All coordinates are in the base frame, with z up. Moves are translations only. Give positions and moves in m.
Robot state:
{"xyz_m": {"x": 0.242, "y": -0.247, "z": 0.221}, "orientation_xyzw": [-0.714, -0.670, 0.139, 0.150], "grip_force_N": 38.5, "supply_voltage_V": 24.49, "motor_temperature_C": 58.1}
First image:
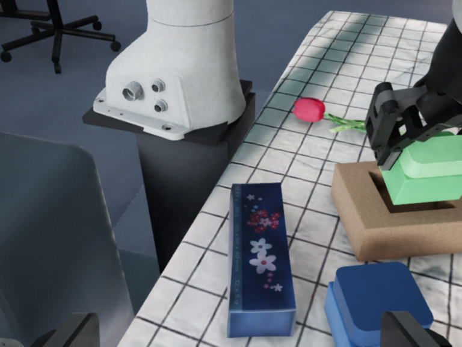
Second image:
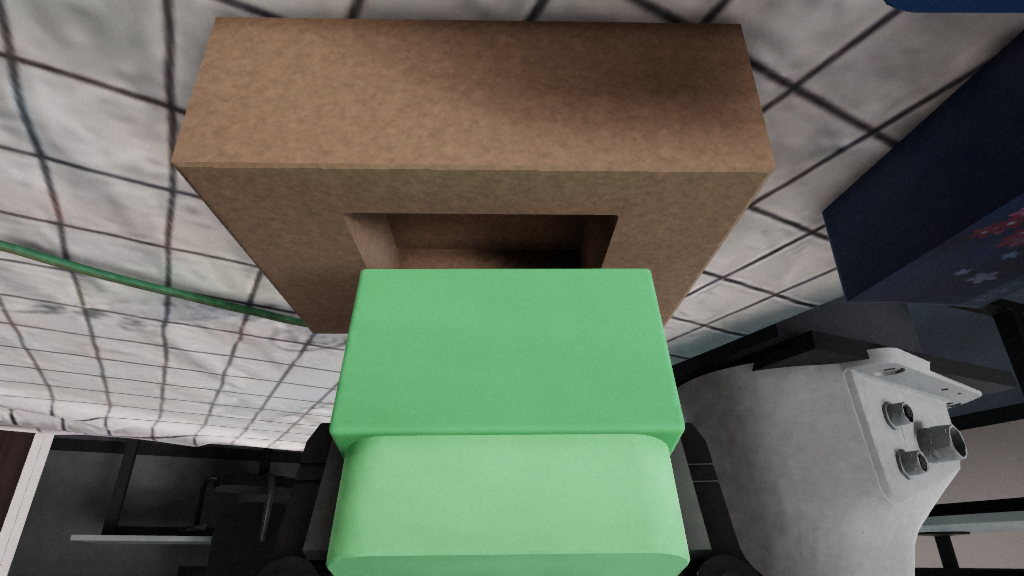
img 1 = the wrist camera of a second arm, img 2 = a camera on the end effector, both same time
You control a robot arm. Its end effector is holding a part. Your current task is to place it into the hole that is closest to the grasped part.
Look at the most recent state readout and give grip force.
38.5 N
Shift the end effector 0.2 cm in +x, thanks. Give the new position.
{"x": 0.244, "y": -0.247, "z": 0.221}
